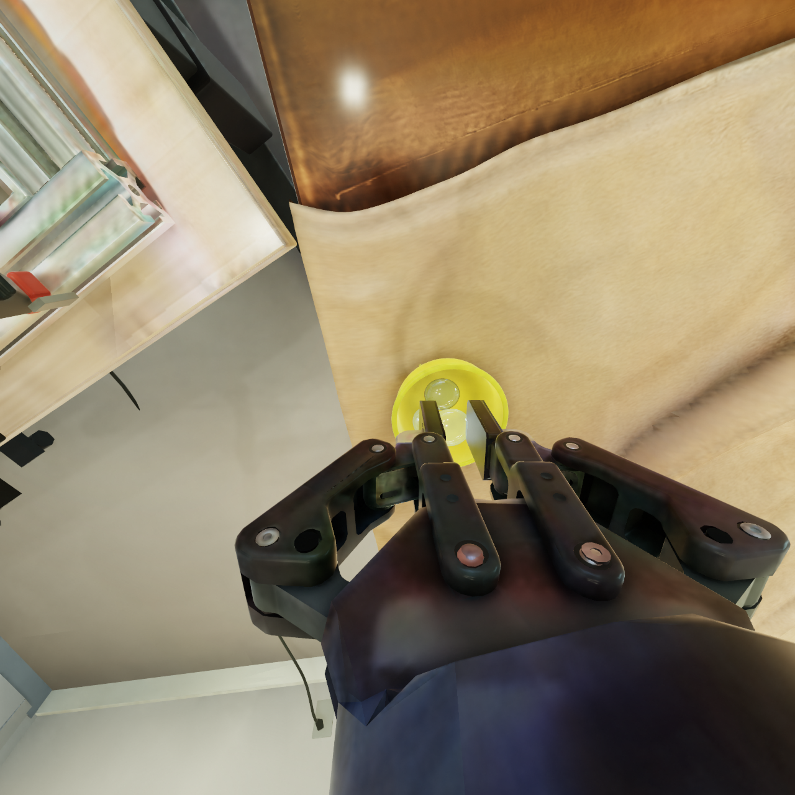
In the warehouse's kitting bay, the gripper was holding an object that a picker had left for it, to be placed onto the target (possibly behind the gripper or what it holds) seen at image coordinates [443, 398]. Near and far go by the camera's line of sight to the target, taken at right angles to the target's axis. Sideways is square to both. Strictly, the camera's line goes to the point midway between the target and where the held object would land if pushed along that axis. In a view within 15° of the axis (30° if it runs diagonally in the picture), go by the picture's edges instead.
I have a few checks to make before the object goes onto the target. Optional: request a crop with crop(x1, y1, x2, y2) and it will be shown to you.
crop(400, 380, 500, 480)
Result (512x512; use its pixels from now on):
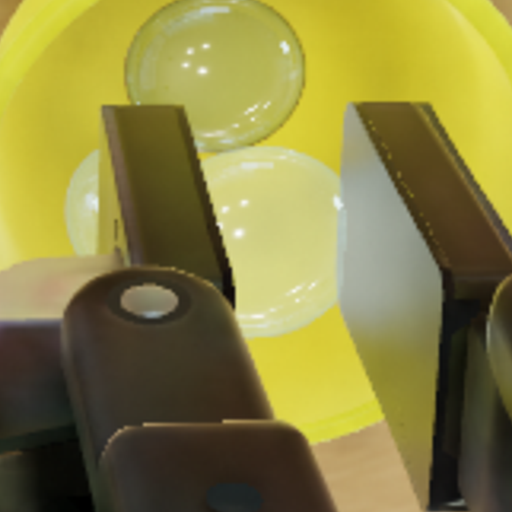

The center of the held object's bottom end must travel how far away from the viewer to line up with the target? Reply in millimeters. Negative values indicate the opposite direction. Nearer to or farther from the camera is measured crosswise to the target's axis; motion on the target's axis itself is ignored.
-2.7

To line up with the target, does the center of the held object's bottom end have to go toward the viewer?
yes

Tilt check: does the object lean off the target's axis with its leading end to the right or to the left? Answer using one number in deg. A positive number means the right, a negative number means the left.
0

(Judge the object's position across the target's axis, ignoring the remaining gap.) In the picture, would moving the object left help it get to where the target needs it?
No

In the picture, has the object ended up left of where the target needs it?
Yes
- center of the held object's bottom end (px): (251, 230)
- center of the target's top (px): (222, 95)
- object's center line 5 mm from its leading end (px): (260, 255)
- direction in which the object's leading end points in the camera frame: [-0.03, -0.40, 0.92]
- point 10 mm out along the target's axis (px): (236, 134)
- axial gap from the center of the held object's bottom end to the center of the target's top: 25.6 mm
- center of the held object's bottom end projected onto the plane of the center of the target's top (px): (214, 122)
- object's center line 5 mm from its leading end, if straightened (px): (259, 255)
